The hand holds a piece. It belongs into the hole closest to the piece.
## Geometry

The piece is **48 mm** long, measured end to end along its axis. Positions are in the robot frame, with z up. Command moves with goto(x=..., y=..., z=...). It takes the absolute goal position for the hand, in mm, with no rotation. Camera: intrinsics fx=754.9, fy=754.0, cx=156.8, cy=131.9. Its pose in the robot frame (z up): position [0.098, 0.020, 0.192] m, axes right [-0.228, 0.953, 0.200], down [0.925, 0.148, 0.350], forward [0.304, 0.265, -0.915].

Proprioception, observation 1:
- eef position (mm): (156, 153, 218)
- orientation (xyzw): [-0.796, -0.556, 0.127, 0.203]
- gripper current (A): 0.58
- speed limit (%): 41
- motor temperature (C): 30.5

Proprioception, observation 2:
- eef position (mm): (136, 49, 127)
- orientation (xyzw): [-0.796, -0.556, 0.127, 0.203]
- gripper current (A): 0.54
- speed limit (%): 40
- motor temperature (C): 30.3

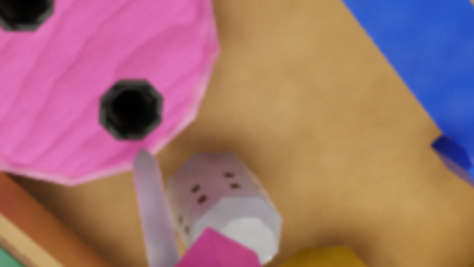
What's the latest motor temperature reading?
30.3 C

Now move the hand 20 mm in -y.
goto(x=136, y=29, z=127)

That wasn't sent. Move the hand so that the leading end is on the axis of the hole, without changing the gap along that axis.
goto(x=130, y=46, z=127)

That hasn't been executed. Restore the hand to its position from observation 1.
goto(x=156, y=153, z=218)
